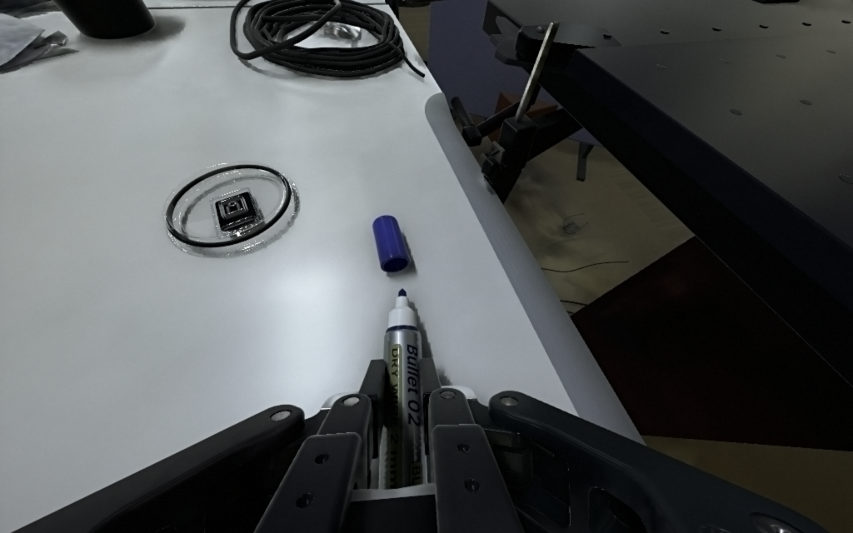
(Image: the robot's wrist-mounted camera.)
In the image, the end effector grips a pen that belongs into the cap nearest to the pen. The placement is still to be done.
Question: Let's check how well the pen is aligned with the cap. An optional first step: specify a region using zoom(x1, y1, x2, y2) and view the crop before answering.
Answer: zoom(330, 230, 450, 350)
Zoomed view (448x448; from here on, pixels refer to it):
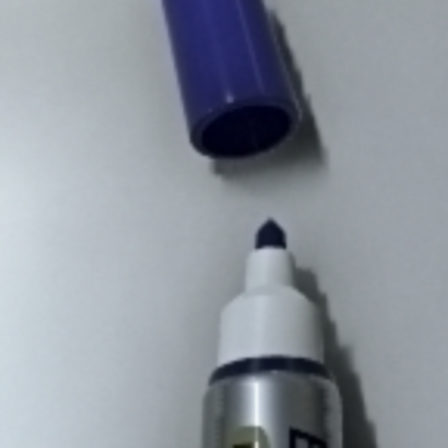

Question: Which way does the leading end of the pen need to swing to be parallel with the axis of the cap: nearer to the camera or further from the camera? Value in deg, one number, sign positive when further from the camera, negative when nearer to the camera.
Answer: -2

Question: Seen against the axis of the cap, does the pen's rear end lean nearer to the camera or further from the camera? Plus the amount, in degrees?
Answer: Nearer, 2°

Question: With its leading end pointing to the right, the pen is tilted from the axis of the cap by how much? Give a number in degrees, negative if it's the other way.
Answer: +13

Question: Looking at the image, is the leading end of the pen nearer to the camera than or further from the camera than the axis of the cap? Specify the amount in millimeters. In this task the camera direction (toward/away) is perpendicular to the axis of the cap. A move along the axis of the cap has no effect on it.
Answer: Nearer, 3.9 mm

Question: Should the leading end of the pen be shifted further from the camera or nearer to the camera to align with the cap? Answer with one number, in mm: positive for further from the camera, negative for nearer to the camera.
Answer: +3.9
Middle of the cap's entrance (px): (246, 131)
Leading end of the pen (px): (270, 215)
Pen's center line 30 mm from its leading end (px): (271, 410)
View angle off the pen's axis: 63°
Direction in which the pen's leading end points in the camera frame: [-0.06, -0.85, 0.53]
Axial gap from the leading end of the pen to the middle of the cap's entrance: 18.2 mm
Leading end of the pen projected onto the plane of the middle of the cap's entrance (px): (244, 119)
